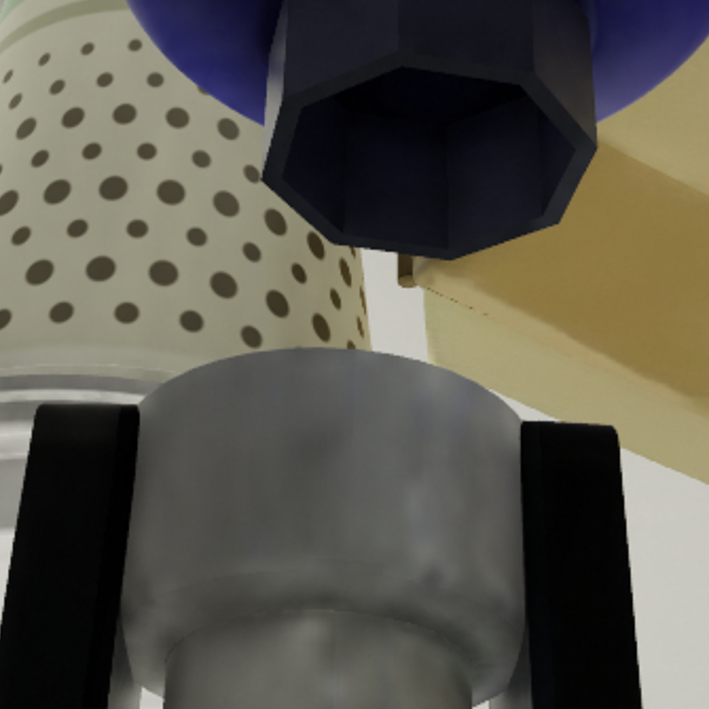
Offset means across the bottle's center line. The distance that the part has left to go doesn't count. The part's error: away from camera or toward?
Away from the camera.

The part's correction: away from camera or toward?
Toward the camera.

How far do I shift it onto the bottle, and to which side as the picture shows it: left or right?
6.6 mm to the right

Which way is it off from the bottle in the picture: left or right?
Left
